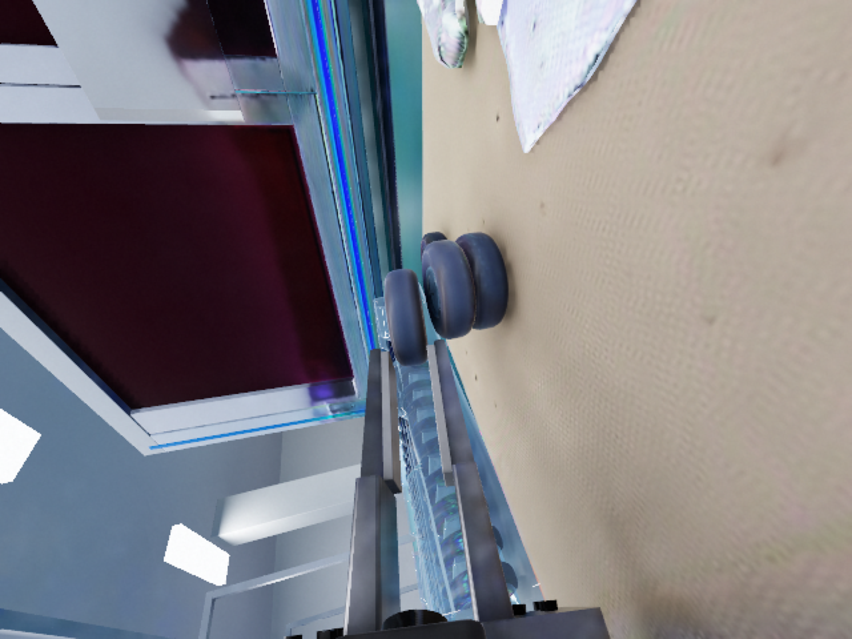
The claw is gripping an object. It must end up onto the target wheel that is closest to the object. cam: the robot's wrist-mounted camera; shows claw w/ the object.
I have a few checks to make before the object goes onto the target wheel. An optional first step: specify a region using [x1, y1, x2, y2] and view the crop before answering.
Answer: [280, 210, 480, 410]
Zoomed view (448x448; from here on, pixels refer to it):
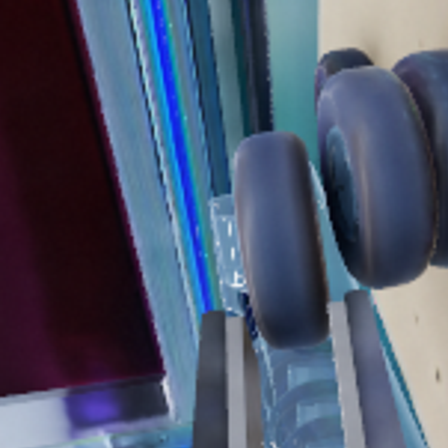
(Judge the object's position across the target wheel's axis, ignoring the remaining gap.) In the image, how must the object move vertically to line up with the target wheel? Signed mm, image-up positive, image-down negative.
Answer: +9.5 mm
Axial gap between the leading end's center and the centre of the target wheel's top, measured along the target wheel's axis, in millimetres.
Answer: 4.4 mm
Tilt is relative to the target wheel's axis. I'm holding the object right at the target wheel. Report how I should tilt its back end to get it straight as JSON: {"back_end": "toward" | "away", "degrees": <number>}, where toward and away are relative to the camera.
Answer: {"back_end": "toward", "degrees": 10.4}
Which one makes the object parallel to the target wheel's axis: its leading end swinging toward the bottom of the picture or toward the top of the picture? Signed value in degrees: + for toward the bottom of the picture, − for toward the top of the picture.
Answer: -1.3
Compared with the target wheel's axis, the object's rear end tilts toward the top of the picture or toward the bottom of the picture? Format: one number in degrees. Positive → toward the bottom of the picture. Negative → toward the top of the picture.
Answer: -1.3
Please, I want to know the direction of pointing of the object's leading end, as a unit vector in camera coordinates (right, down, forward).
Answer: [0.99, -0.15, -0.01]
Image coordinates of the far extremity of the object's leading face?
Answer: (321, 233)
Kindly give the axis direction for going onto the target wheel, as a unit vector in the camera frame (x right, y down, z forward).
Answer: [0.97, -0.17, 0.17]
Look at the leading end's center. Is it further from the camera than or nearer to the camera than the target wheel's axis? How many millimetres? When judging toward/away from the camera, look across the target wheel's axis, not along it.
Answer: Hard to tell from this view: probably between 2.0 mm further and 14.0 mm further. I'd look again from closer, or from another side.
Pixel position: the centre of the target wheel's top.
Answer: (336, 184)
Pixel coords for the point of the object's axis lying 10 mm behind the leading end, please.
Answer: (272, 243)
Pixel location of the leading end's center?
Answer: (320, 235)
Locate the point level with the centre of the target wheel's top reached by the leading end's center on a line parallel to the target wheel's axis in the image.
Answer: (341, 232)
